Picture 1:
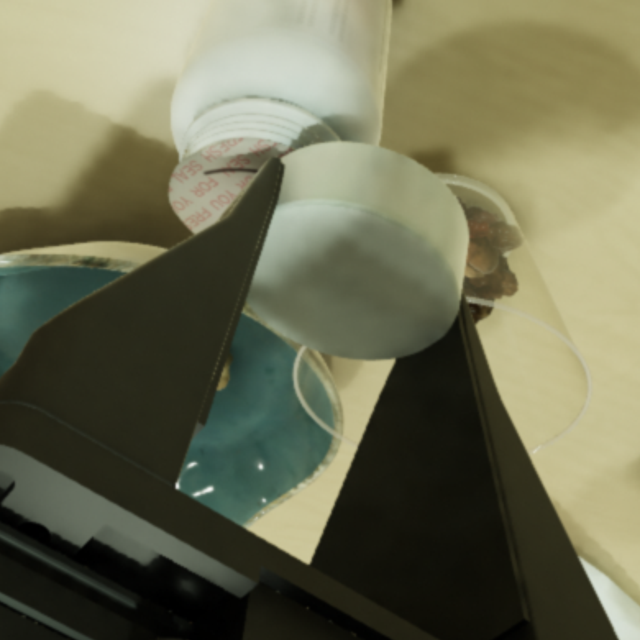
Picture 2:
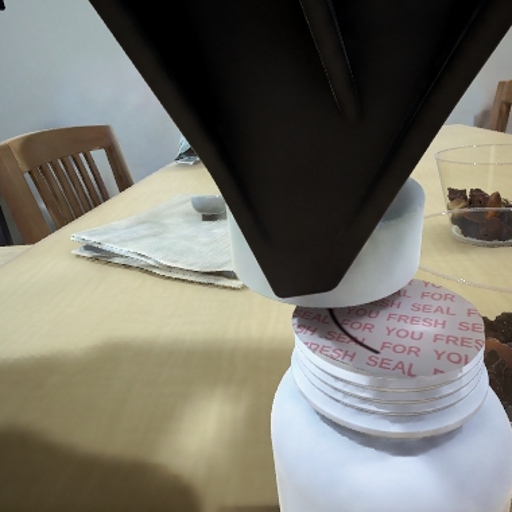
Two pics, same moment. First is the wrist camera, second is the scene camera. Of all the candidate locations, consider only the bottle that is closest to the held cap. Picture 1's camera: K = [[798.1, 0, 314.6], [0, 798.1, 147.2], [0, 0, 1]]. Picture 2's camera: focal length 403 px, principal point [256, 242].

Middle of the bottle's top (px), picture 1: [255, 207]
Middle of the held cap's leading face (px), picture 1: [359, 226]
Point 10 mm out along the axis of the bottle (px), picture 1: [246, 241]
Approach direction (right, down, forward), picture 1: [0.12, -0.65, 0.75]
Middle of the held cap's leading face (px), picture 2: [322, 254]
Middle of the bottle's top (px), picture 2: [385, 312]
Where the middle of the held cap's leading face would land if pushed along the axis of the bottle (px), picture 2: [323, 274]
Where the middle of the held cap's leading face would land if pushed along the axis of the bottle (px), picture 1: [361, 207]
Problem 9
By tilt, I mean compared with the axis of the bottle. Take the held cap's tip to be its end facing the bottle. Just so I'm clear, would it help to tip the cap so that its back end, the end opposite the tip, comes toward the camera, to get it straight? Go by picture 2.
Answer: No
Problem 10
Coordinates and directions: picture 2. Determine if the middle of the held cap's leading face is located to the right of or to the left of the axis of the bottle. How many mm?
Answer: Left, 13.3 mm
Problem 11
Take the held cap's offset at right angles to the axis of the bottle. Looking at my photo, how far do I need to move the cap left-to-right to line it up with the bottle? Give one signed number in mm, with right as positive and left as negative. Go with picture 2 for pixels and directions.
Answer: +13.3 mm
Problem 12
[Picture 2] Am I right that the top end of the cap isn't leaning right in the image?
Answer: No
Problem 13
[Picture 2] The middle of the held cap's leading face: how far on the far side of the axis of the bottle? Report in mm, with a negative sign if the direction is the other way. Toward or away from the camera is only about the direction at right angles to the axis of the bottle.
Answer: 18.4
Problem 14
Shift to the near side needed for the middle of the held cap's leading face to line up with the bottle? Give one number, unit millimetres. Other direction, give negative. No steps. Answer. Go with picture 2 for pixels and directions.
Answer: 18.4
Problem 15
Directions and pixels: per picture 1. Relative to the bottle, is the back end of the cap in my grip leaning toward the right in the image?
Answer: No
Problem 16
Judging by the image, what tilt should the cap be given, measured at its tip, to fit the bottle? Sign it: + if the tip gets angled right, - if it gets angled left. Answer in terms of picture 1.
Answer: -7°
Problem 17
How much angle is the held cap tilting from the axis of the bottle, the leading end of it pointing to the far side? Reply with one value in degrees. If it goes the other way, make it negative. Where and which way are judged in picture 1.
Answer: 0
